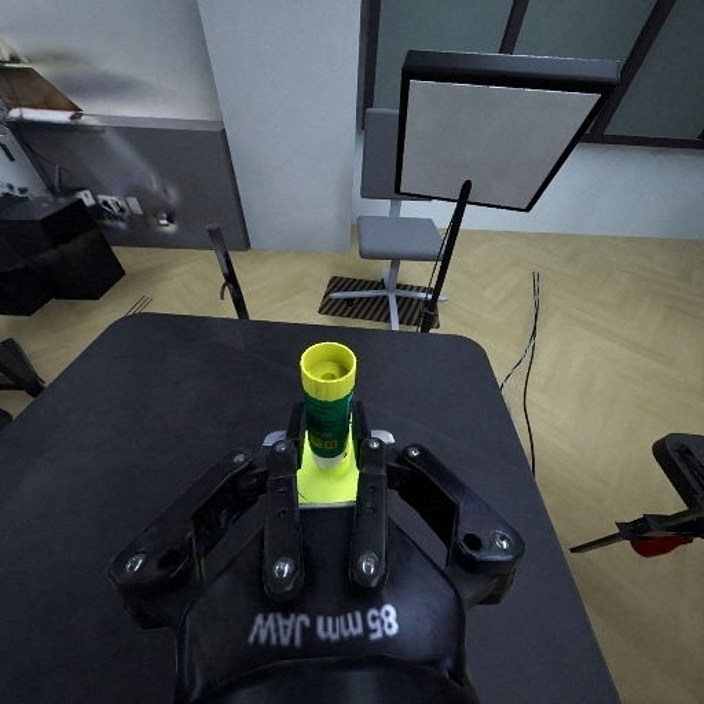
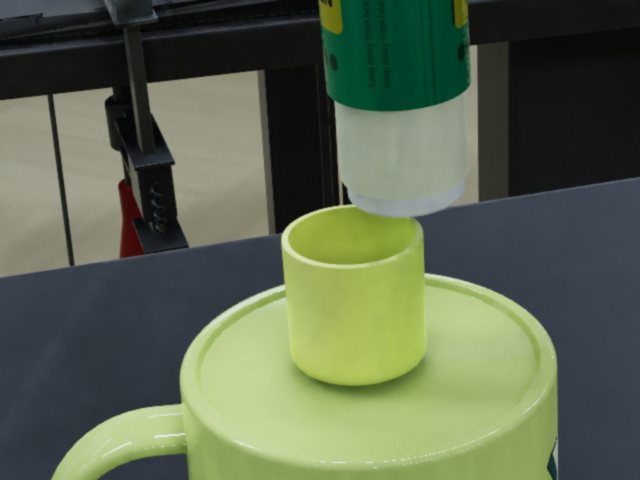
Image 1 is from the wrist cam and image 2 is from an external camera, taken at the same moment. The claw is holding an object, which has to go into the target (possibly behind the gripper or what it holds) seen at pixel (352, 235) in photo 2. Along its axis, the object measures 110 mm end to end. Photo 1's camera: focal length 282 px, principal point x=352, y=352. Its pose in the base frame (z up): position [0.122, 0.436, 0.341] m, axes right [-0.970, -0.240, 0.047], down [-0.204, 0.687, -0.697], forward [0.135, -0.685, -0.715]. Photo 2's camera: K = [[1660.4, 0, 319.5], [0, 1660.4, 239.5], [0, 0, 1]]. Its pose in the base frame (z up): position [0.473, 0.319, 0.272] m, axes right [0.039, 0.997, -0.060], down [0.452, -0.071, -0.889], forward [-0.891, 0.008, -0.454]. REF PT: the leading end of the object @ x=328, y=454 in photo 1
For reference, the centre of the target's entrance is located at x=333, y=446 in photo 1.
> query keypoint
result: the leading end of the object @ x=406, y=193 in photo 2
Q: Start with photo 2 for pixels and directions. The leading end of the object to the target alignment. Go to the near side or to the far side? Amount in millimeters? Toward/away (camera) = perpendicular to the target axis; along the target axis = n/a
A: 0 mm
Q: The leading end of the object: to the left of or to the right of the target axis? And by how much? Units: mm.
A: 12 mm right
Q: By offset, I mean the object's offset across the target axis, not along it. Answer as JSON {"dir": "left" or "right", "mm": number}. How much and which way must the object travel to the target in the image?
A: {"dir": "left", "mm": 12}
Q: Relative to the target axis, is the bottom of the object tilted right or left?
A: Right
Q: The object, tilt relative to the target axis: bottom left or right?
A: Right
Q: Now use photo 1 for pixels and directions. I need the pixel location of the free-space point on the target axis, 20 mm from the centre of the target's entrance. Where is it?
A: x=333, y=435
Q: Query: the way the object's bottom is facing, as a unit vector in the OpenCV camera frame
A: [-0.06, 0.71, 0.70]
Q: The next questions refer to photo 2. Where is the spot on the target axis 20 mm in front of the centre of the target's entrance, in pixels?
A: x=347, y=150
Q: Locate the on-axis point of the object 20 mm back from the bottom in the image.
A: x=400, y=106
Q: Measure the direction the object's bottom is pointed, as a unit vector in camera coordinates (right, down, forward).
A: [0.09, 0.89, 0.45]
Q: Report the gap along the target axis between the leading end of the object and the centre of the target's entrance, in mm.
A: 9
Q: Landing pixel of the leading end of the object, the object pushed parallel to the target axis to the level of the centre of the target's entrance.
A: x=407, y=232
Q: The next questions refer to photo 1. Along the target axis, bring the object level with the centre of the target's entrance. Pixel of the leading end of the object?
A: x=328, y=459
